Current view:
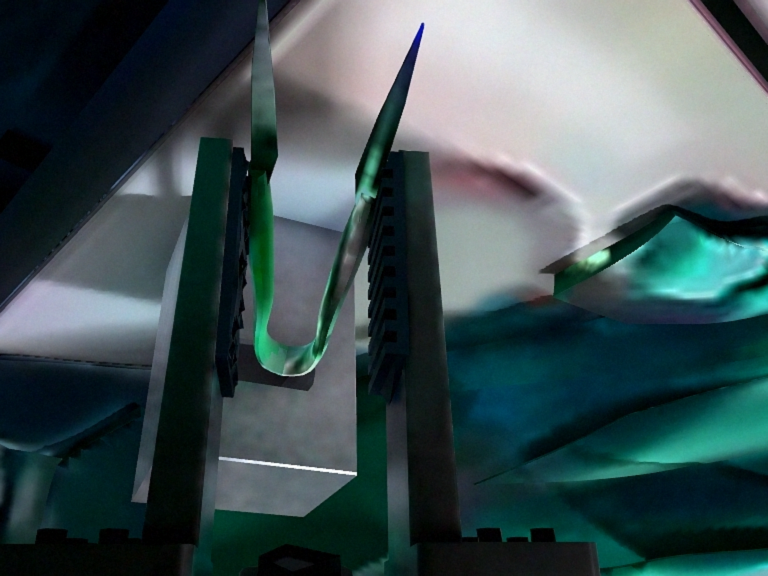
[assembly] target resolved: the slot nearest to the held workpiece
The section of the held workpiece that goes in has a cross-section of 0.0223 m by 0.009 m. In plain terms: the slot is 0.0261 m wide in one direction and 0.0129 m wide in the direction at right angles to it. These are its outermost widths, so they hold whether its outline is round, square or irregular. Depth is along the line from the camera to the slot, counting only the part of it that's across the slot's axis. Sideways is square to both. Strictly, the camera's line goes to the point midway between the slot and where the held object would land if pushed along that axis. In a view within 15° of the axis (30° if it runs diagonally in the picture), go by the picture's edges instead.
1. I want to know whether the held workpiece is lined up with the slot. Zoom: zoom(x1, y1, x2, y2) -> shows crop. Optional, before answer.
zoom(150, 120, 510, 480)
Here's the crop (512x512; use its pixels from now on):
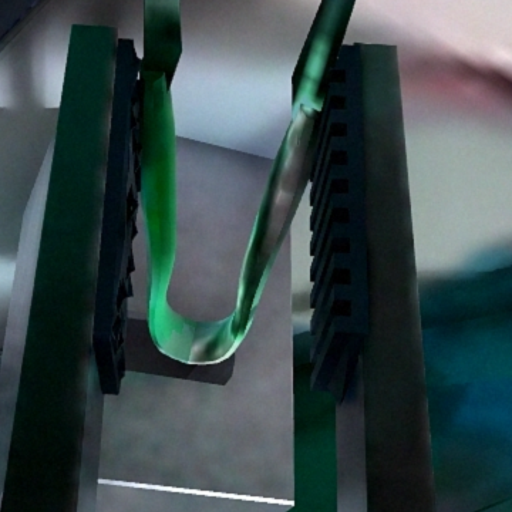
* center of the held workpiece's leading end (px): [193, 345]
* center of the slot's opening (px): [172, 347]
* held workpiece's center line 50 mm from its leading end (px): [217, 193]
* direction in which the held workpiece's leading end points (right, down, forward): [-0.18, 0.56, 0.81]
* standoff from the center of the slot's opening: 2 mm
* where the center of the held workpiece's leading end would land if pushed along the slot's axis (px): [189, 350]
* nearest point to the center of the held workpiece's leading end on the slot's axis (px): [175, 342]
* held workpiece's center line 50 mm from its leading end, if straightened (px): [293, 213]

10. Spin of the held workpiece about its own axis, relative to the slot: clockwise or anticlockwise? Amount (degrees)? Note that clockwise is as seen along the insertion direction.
clockwise, 8°

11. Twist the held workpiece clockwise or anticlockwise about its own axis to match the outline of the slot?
anticlockwise

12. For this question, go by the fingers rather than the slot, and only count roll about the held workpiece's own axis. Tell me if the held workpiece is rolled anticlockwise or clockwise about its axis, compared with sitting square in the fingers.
clockwise

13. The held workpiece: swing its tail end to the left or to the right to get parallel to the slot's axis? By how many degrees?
right, 13°

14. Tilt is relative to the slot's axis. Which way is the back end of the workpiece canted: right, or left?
It's canted left.

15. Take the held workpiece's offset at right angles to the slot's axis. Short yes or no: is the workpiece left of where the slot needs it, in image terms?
No
